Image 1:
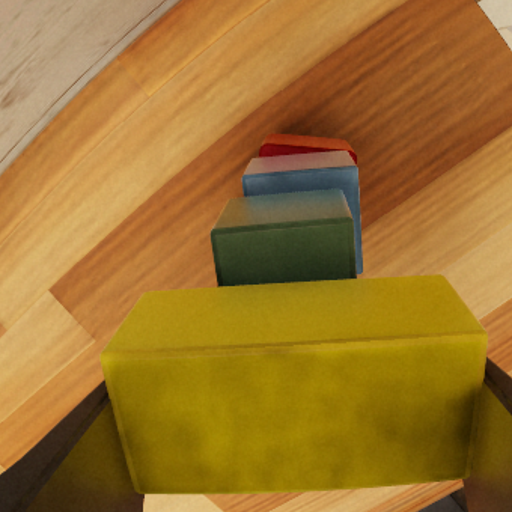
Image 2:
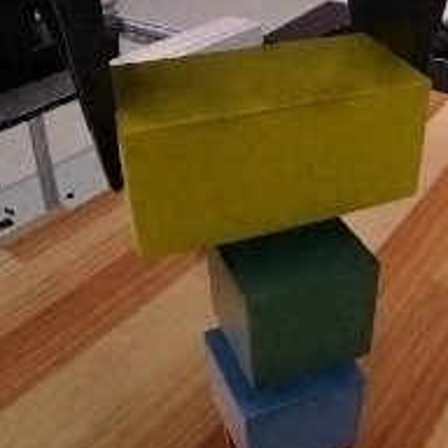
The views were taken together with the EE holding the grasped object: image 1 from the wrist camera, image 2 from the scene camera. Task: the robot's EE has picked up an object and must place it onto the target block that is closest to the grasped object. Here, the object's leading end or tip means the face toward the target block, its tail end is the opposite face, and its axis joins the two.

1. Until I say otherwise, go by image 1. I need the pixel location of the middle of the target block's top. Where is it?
(287, 291)
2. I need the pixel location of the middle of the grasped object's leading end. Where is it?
(296, 347)
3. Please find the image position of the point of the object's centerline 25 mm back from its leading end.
(297, 415)
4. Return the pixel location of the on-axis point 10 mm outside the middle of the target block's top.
(286, 311)
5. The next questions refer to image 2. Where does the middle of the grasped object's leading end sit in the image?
(265, 191)
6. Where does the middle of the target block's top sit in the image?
(287, 240)
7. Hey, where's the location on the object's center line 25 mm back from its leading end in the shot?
(264, 87)
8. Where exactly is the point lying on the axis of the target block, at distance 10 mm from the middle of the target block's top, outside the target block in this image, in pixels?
(287, 201)
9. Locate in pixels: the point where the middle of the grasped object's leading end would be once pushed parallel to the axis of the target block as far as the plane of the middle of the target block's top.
(266, 217)
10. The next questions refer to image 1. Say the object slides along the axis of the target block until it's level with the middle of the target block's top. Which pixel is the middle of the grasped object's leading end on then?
(297, 331)
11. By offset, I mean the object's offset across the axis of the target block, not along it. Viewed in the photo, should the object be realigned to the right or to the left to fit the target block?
Left
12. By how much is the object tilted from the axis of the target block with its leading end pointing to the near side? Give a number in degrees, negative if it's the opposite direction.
-3
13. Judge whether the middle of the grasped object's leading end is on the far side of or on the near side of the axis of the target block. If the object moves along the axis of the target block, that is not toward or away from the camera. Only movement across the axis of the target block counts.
far side
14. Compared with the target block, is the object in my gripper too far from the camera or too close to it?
It's too far from the camera.
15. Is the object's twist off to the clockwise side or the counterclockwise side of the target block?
clockwise
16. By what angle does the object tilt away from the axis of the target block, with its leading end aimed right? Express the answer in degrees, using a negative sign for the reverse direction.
0
